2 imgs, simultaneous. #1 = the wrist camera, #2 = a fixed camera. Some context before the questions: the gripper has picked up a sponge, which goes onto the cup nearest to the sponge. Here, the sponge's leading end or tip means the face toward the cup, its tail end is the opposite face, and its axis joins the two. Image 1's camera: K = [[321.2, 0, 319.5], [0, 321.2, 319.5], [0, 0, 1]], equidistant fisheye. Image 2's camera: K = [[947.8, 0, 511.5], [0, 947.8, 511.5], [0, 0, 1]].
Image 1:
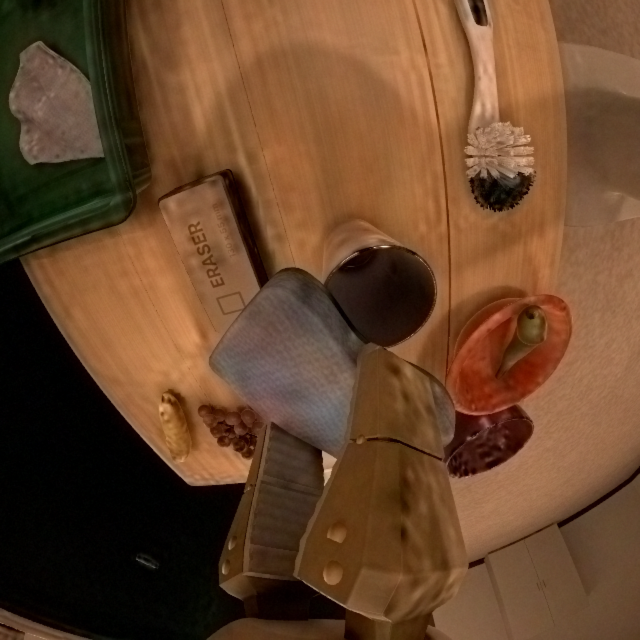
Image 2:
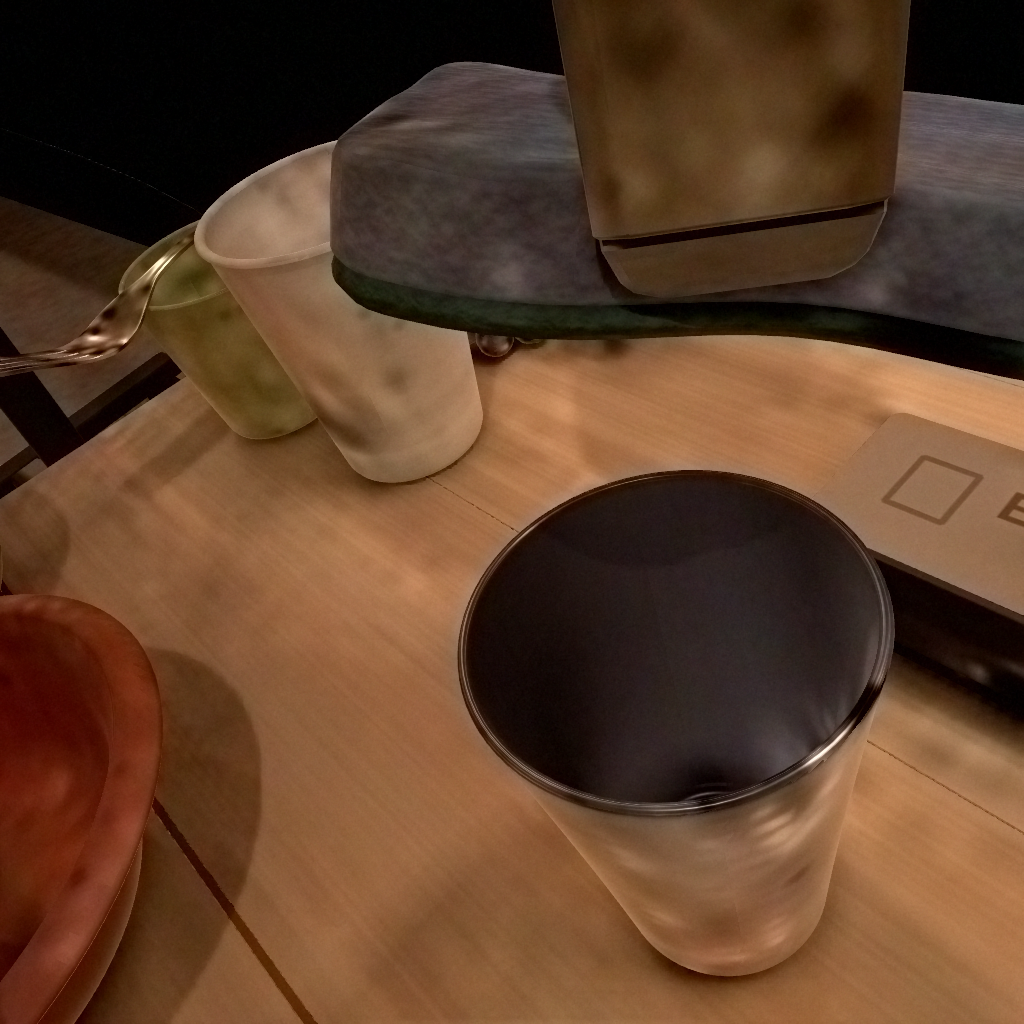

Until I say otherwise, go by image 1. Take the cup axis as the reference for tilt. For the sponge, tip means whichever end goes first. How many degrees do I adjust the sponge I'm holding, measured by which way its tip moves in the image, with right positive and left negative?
-18°

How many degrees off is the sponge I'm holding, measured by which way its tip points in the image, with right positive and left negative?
18°

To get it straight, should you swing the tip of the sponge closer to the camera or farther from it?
closer

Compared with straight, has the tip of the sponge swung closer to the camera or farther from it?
farther

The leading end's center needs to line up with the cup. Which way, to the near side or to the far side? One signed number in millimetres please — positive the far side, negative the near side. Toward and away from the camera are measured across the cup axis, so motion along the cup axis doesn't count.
-1.4

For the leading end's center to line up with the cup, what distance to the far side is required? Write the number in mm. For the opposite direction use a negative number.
-1.4

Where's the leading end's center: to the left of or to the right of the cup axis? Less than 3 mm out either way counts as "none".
left

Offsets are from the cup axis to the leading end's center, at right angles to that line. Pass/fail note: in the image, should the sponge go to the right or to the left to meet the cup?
To the right
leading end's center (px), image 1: (339, 378)
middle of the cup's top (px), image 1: (380, 303)
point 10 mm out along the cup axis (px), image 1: (385, 312)
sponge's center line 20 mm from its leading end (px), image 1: (331, 408)
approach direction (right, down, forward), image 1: [-0.09, -0.55, 0.83]
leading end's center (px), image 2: (730, 263)
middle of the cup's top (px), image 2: (662, 614)
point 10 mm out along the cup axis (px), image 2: (653, 576)
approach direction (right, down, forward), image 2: [0.25, 0.70, 0.67]
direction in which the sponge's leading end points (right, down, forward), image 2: [-0.04, 0.82, 0.57]
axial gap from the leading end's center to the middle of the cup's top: 49.2 mm
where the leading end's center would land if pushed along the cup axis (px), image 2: (755, 489)
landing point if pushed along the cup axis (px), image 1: (328, 322)
